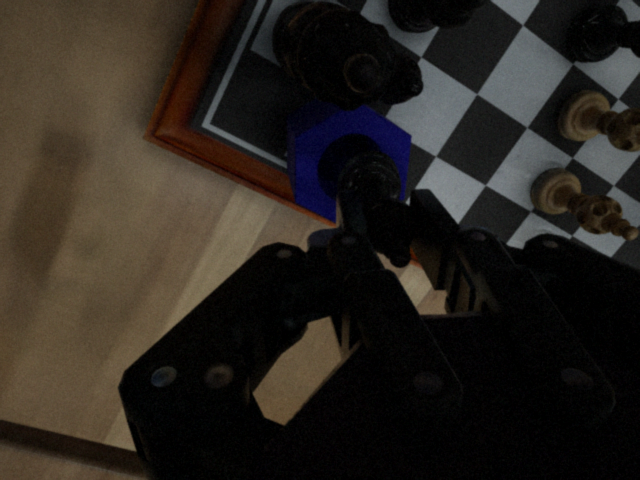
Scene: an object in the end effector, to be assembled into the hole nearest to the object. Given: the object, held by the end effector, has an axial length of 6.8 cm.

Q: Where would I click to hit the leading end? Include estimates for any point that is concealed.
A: (369, 182)
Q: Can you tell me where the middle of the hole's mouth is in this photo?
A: (352, 170)
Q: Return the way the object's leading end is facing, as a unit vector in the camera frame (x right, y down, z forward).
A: [-0.05, -0.48, 0.88]
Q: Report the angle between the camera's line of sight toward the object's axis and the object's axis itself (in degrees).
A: 23
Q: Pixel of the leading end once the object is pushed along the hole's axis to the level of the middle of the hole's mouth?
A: (367, 180)
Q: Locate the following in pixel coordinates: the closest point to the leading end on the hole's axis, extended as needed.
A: (354, 172)
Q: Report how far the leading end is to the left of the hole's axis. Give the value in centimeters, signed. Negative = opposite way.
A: -0.73
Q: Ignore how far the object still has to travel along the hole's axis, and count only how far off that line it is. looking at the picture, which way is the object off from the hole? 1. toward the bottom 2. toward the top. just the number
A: 1
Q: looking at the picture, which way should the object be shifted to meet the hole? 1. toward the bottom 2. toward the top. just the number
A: 2
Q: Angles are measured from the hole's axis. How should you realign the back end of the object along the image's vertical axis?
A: Tilt it up
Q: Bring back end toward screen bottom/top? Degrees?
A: Toward screen top, 2°
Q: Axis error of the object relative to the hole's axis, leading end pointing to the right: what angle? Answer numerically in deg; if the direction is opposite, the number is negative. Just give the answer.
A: 5
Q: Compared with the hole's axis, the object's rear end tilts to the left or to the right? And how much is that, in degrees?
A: 5° left
